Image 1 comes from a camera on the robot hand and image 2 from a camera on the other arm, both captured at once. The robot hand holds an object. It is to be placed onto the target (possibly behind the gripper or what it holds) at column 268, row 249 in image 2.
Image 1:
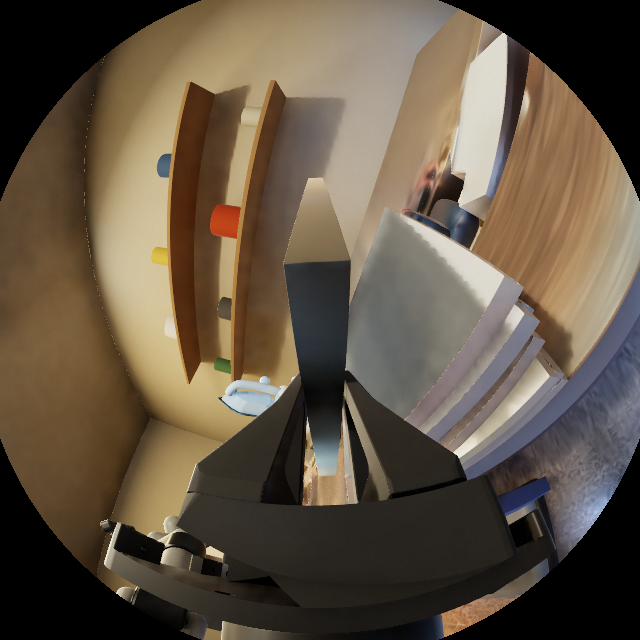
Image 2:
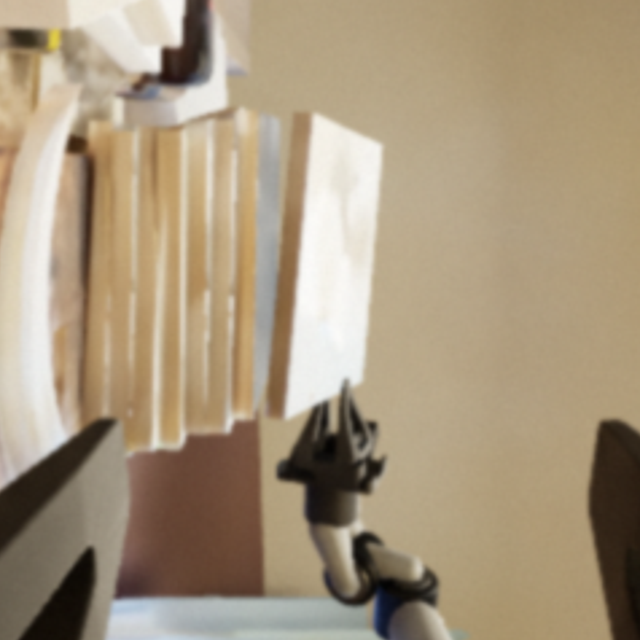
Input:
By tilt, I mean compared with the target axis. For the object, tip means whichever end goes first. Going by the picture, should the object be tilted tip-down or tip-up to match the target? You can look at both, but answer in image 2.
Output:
tip-down
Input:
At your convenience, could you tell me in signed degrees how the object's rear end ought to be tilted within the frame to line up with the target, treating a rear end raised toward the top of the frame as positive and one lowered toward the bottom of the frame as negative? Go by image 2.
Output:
+4°
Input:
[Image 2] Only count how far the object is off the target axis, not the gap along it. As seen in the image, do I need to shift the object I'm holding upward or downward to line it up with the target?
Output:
upward
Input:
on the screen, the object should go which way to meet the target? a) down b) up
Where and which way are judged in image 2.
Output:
b
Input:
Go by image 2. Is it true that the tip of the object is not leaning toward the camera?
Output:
Yes
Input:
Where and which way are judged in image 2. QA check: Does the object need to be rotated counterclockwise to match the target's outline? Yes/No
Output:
Yes
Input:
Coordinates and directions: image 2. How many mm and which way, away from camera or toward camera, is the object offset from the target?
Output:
8.6 mm away from the camera.
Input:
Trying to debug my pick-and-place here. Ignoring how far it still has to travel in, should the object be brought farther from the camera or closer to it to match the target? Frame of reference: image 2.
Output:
Closer
